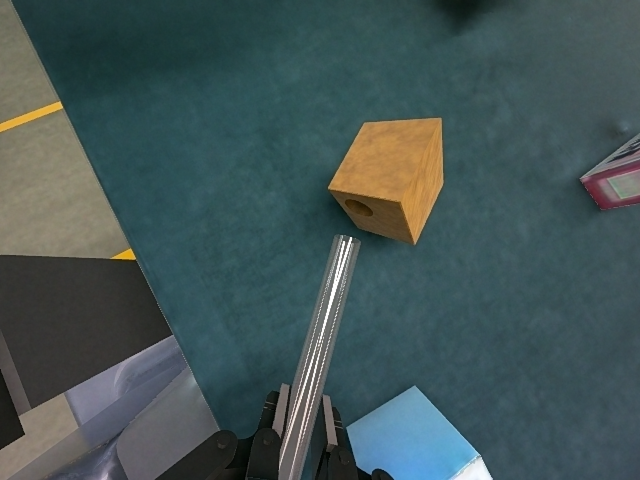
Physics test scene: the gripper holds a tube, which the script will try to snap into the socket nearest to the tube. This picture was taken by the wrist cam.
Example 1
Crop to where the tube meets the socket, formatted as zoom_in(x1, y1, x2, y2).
zoom_in(280, 170, 450, 340)
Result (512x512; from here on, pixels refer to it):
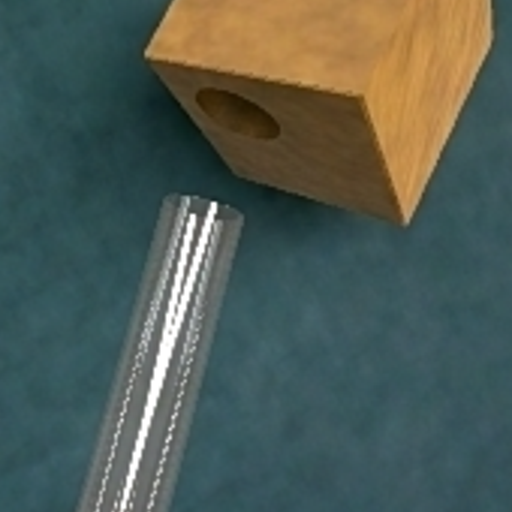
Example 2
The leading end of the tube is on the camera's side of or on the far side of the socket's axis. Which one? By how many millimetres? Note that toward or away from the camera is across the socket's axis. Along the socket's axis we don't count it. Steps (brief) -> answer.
Leading end at x=203, y=208, socket at x=236, y=115
Gap along the axis ≈ 25.1 mm
Pushed straight in, it lands at x=249, y=120
Its miss has a component of 0.4 px towards the camera
Scale that way ≈ 1.49 px/mm
Offset = 0.4 / 1.49 = 0.3 mm
Answer: camera's side, 0.3 mm
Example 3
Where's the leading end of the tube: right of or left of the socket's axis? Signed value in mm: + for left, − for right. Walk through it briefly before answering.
Leading end at x=203, y=208, socket at x=236, y=115
Gap along the axis ≈ 25.1 mm
Pushed straight in, it lands at x=249, y=120
Its miss has a component of 13.3 px right
Scale that way ≈ 4.02 px/mm
Offset = 13.3 / 4.02 = 3.3 mm
Answer: -3.3
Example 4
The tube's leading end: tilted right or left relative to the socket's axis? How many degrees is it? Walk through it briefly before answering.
Leading end at x=203, y=208
50 mm back along its center line: x=148, y=413
If it were straight, that would be at x=106, y=395
The difference has a component of 45.4 px right
At about 4.39 px/mm, that's 45.4 / 4.39 = 10.3 mm
Its back end leans asin(10.3 / 50) = 12° that way, so its leading end points left
Answer: left, 12 degrees
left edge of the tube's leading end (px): x=164, y=197
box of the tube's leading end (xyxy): [164, 193, 243, 221]
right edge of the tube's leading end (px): x=243, y=219
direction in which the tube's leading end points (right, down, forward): [0.28, -0.94, 0.18]
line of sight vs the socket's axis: 69 degrees
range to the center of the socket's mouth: 15.9 cm
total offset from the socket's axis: 3.3 mm
